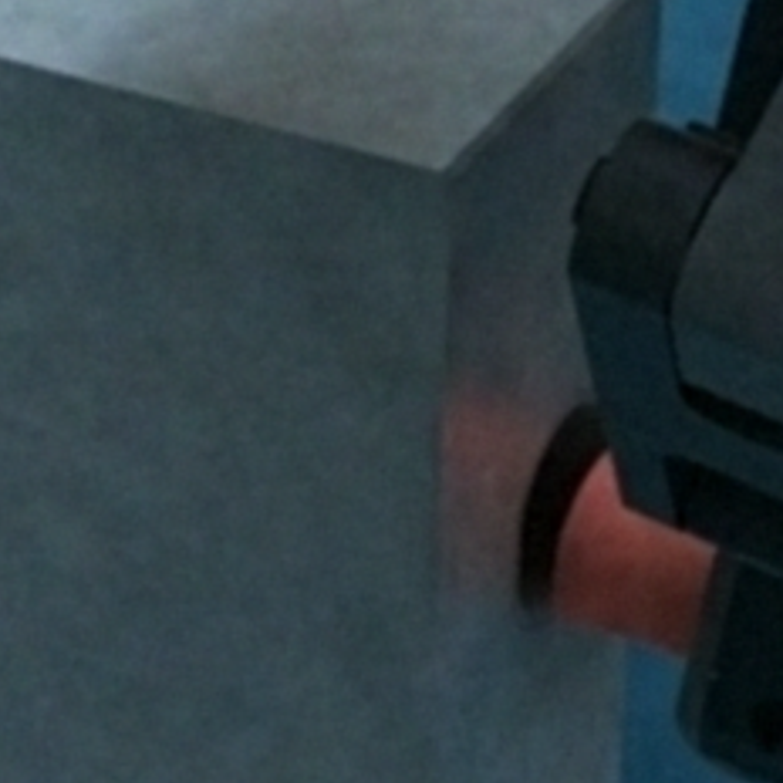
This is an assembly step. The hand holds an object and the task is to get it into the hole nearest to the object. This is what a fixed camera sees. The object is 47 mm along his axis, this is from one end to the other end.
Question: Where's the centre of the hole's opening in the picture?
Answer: (565, 505)
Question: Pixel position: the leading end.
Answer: (594, 533)
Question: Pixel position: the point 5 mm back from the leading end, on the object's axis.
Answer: (649, 552)
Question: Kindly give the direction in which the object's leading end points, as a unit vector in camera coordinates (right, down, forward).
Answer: [-0.84, -0.33, 0.43]
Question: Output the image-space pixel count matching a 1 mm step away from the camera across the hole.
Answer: 4.1
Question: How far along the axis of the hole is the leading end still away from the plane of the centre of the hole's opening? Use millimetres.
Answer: 2.6 mm
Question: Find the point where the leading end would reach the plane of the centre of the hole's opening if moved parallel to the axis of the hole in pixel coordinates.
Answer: (565, 525)
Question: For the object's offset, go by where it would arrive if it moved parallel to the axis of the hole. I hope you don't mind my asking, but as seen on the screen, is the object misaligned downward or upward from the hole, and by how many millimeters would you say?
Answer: Downward, 1.5 mm
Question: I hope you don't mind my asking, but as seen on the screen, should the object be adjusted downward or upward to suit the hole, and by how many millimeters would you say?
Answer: Upward, 1.5 mm
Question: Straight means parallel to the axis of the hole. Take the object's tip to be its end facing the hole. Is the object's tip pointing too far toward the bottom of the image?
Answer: No
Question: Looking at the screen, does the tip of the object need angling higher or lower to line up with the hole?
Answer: Lower
